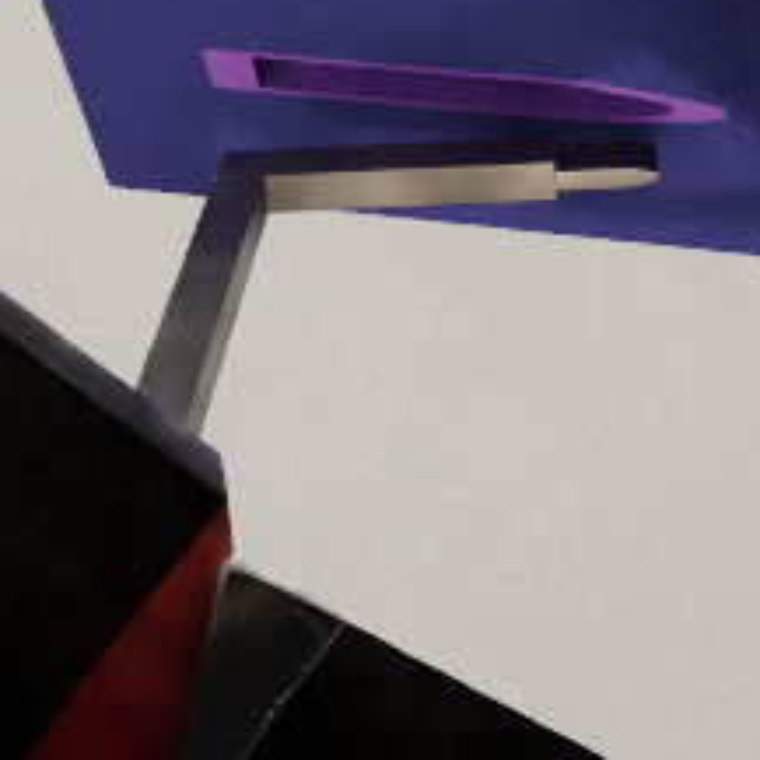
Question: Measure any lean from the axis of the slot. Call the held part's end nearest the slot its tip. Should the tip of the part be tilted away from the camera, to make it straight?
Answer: No

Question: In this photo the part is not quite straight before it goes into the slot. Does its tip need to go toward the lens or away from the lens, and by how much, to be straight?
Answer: Toward the lens, 27°

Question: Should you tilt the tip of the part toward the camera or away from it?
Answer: toward

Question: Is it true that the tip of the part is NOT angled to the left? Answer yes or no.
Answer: no

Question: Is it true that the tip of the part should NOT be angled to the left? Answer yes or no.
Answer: yes

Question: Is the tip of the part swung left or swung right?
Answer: It's swung left.

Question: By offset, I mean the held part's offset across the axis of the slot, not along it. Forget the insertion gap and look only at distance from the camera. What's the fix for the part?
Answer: Move it toward the camera.

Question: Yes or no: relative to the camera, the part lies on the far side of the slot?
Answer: Yes

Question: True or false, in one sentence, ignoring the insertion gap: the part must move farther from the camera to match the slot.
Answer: False, it must not move farther from the camera.
